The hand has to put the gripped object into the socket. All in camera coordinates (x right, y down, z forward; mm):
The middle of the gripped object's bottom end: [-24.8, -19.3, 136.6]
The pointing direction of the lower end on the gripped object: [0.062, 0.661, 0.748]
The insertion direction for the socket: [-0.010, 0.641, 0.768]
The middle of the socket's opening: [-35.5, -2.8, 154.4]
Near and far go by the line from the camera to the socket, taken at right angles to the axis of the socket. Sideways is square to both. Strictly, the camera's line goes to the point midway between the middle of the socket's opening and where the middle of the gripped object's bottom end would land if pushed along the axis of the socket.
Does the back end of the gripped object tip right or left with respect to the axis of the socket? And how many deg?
3.5° left
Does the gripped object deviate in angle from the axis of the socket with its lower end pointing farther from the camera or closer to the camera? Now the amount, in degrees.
2.7° closer
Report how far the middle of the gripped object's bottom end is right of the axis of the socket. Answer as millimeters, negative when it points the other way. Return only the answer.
10.3
